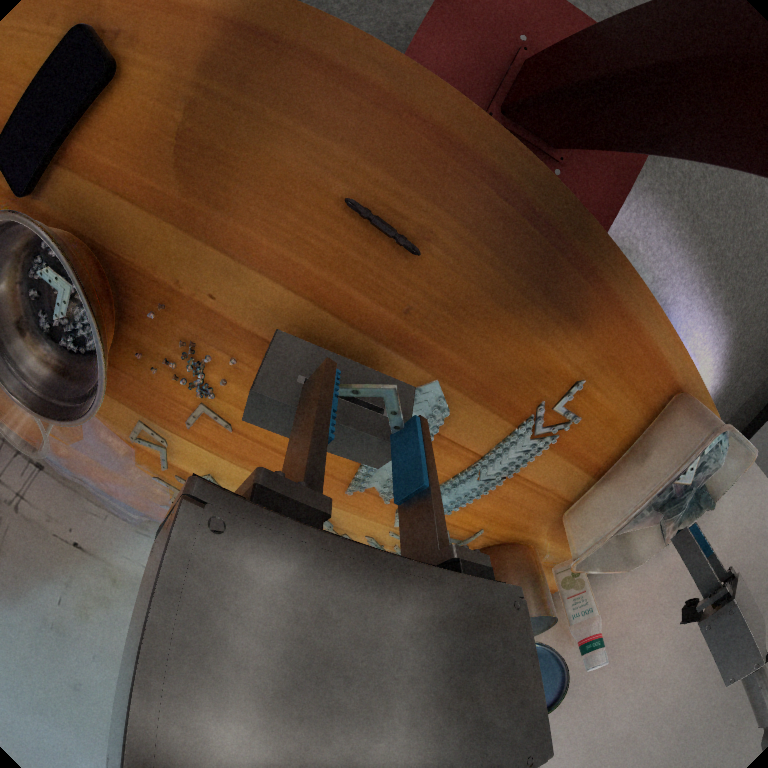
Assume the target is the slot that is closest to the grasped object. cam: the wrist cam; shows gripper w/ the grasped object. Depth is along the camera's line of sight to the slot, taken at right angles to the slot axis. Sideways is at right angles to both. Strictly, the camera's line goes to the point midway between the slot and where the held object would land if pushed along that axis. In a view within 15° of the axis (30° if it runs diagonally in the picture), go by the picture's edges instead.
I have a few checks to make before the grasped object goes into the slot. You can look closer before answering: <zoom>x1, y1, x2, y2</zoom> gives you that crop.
<zoom>230, 330, 410, 510</zoom>
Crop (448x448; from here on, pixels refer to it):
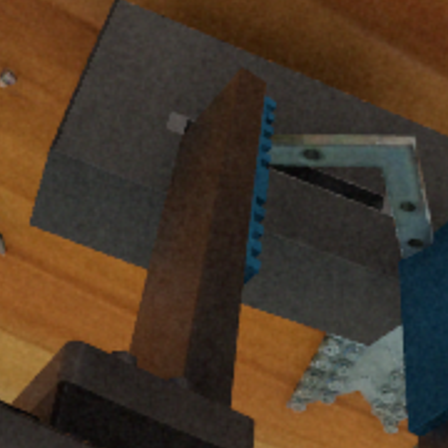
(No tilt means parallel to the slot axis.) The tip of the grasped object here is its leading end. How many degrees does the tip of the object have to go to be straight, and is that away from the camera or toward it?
6°, away from the camera
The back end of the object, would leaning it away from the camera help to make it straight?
No
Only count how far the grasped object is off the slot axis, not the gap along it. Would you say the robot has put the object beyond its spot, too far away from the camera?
No
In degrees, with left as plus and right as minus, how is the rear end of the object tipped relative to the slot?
-8°
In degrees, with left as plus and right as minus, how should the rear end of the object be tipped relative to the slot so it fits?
+8°
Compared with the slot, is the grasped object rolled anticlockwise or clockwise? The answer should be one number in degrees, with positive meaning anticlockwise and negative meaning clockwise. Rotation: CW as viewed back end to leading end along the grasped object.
-1
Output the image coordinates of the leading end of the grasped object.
(315,210)
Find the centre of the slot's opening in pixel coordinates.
(286,166)
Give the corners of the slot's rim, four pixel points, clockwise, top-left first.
(188,118), (384,196), (381,211), (183,133)
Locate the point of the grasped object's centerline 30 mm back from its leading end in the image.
(398,151)
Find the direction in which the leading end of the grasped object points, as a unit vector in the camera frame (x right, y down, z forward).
[-0.59, 0.44, 0.68]
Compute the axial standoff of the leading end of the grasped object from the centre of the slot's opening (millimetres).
19.9 mm
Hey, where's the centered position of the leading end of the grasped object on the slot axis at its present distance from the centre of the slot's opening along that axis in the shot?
(317,127)
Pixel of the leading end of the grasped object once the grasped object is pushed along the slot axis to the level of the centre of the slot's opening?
(283,245)
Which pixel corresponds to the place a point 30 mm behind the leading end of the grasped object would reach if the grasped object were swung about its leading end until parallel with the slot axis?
(375,146)
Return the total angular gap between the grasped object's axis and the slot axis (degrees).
10°
